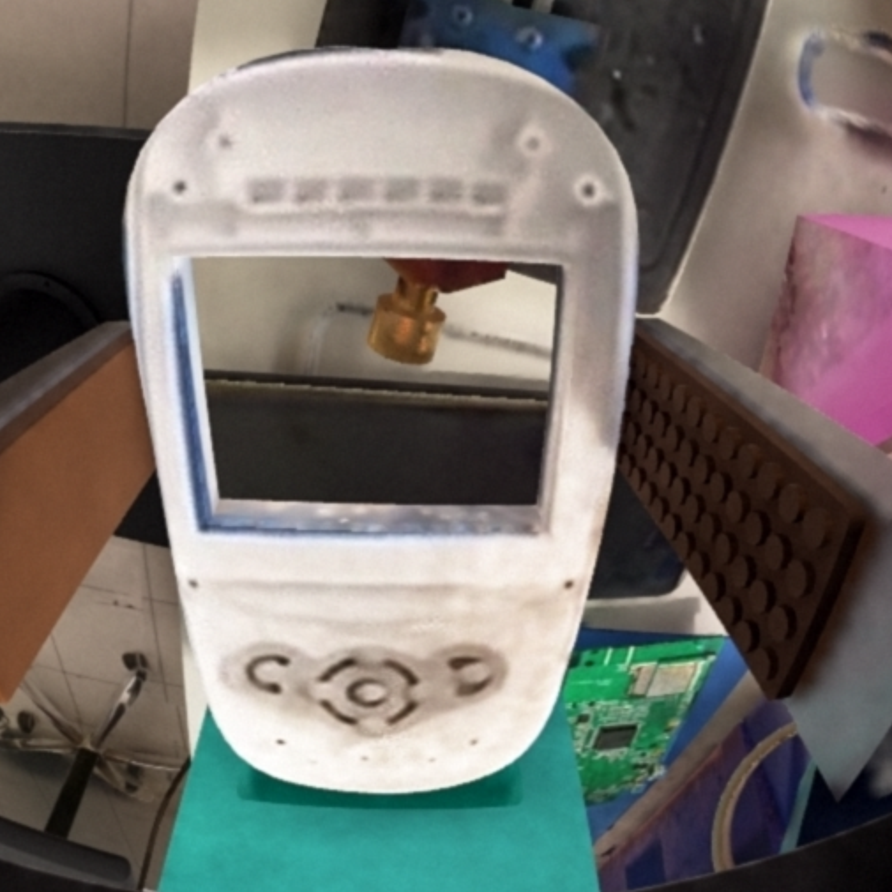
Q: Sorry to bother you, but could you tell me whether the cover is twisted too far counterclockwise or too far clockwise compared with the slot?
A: Counterclockwise
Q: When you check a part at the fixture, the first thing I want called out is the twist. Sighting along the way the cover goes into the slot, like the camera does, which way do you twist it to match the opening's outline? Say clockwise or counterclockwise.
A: clockwise
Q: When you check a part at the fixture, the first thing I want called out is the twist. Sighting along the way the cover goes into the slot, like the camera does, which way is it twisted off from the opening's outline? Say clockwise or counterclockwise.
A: counterclockwise
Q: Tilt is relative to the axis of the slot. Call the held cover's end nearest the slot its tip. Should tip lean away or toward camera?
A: away
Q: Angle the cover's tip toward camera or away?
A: away
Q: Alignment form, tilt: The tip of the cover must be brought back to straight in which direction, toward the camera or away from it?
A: The tip must be brought back 6.7° away from the camera.
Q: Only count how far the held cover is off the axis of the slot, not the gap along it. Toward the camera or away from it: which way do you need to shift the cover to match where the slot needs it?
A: Away
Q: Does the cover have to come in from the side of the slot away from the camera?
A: No
